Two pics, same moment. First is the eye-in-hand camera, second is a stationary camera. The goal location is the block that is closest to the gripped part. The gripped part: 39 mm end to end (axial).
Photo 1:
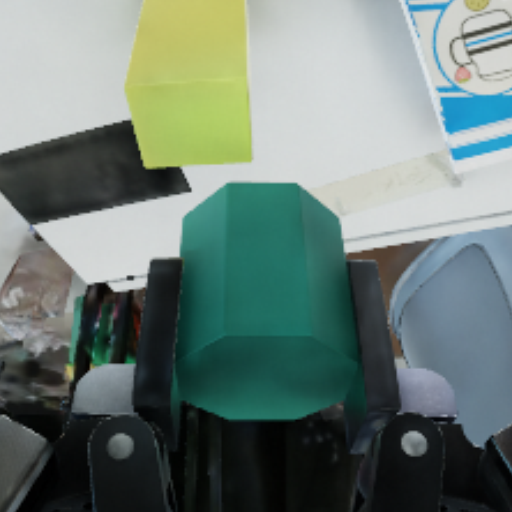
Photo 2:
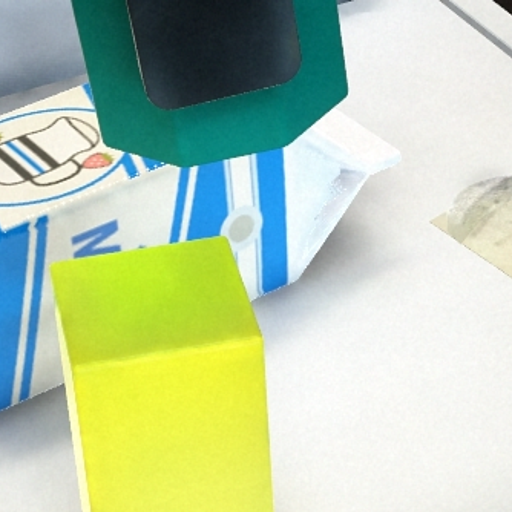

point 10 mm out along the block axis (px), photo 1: x=189, y=156
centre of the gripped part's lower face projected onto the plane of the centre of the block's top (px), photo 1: x=259, y=166
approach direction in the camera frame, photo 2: [0.07, 0.79, 0.60]
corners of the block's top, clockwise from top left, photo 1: x=121, y=86, x=248, y=78, x=253, y=164, x=143, y=170
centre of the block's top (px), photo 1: x=191, y=127
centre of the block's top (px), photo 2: x=152, y=298
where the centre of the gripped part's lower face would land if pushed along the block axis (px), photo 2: x=229, y=226

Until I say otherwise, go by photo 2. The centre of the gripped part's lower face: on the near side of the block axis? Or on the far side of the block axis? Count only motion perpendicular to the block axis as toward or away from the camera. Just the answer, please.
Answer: far side

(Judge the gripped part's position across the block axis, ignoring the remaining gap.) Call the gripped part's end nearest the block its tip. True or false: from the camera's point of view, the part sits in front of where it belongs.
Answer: False
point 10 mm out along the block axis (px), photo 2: x=147, y=244

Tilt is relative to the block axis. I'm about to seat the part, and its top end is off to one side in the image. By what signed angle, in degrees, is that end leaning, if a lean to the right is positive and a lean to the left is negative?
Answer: -5°
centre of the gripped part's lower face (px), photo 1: x=261, y=237
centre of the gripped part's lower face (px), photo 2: x=220, y=97
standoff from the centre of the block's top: 23.8 mm
